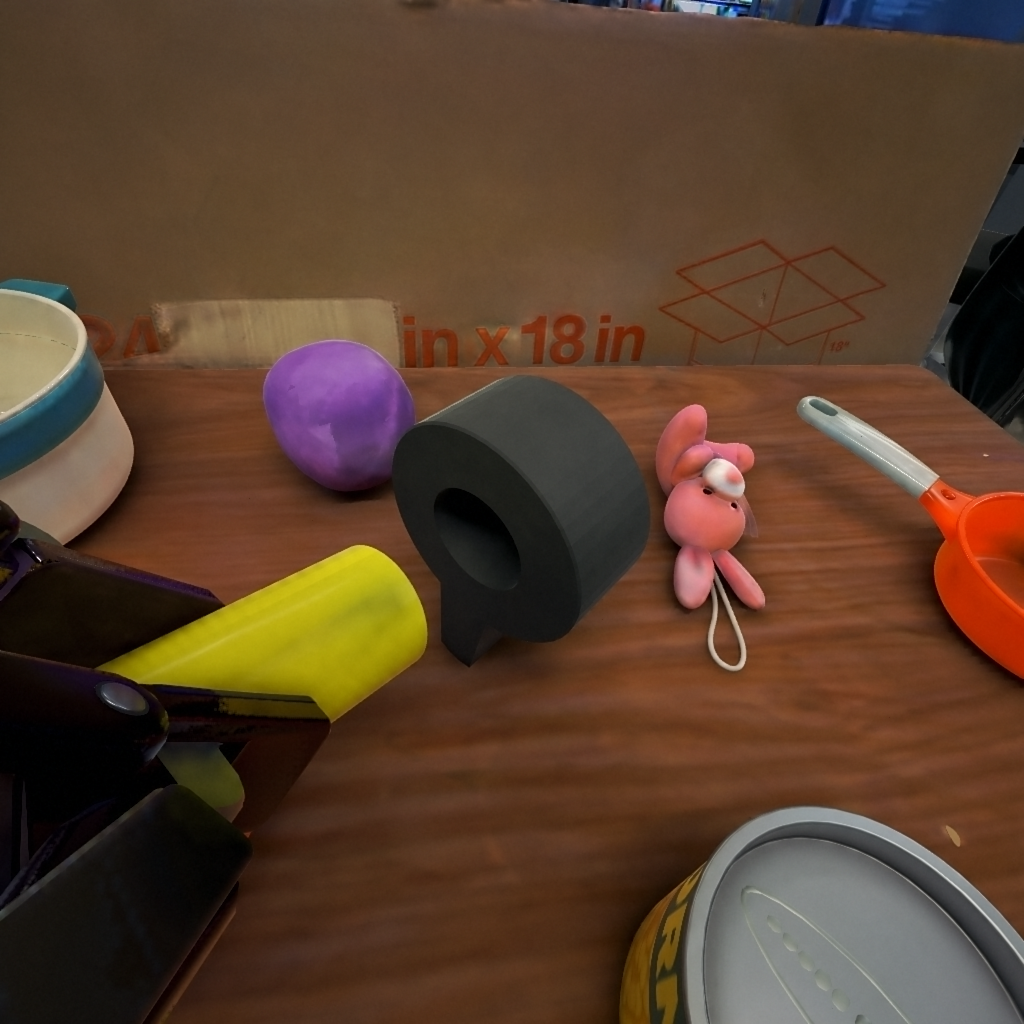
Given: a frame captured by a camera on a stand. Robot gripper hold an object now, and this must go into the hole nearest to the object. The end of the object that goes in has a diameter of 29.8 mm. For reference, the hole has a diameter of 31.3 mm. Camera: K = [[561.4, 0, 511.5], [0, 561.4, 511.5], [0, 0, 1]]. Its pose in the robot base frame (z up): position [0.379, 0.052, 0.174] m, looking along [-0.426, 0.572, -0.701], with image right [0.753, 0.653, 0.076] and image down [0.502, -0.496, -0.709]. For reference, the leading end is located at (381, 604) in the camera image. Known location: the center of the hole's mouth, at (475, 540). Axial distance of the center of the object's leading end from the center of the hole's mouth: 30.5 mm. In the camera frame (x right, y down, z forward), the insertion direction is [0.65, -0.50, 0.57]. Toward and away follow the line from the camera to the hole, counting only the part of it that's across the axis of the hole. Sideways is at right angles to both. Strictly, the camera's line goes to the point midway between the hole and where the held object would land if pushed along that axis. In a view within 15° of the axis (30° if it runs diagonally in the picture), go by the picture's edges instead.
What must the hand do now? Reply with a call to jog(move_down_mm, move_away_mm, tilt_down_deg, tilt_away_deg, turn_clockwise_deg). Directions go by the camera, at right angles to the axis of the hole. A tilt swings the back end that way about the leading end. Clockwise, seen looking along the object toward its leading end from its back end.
jog(1.3, 1.5, 6, 12, 0)
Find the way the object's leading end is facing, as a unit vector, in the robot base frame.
[-0.02, 0.97, -0.22]
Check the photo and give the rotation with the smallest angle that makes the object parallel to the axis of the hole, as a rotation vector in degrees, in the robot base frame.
[13, 0, -1]
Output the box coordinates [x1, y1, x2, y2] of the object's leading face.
[339, 544, 428, 663]
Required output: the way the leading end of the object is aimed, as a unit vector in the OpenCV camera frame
[0.61, -0.34, 0.72]
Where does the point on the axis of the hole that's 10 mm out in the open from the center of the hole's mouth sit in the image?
(447, 561)
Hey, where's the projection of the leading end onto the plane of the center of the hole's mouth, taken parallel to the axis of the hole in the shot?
(474, 535)
